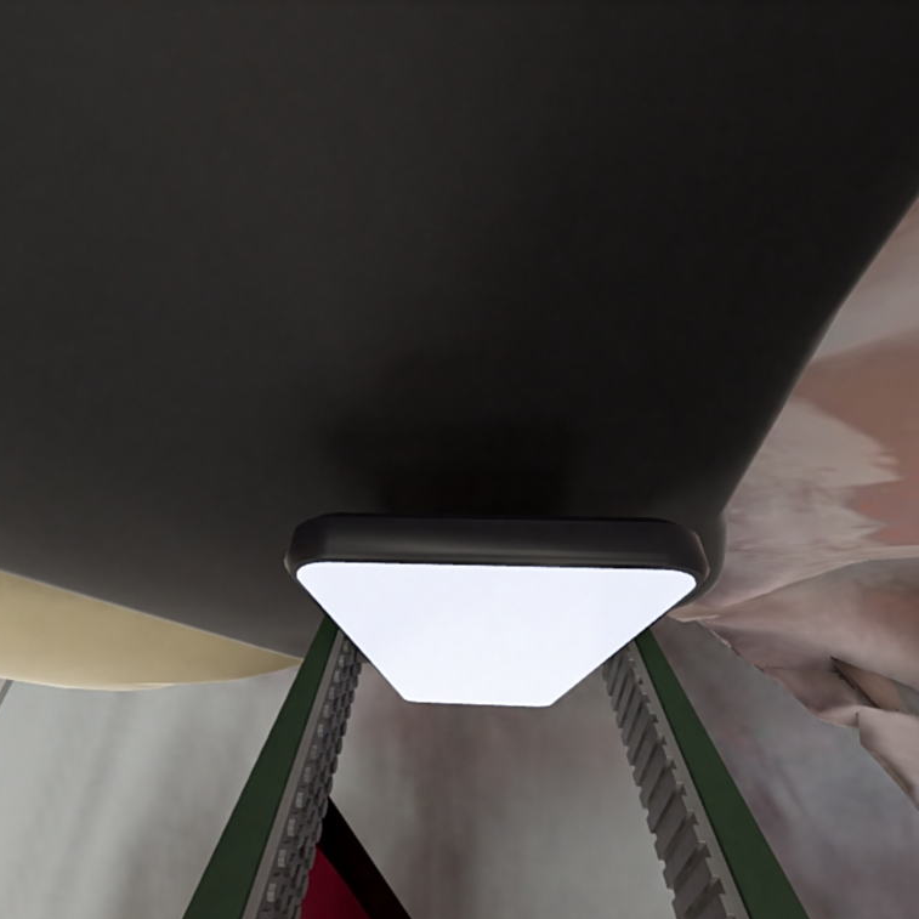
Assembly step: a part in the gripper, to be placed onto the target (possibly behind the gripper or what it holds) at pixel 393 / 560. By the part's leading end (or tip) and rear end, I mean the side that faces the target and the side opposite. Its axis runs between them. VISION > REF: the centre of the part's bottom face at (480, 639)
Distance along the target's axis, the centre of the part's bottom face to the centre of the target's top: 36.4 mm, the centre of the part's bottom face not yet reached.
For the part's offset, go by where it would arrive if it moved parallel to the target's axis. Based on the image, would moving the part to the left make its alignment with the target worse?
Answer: No
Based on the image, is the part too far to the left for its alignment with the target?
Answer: No
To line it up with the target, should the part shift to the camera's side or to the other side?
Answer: the other side
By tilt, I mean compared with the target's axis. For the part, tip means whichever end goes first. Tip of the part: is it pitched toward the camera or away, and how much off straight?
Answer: Toward, 1.6°
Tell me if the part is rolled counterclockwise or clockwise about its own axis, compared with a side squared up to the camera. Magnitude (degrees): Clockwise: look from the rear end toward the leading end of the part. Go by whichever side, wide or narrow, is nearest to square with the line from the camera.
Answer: Clockwise, 1.4°
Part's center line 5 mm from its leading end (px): (480, 656)
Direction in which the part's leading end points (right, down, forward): [0.04, -0.80, 0.60]
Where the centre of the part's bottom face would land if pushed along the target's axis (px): (474, 538)
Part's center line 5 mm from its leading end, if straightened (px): (481, 656)
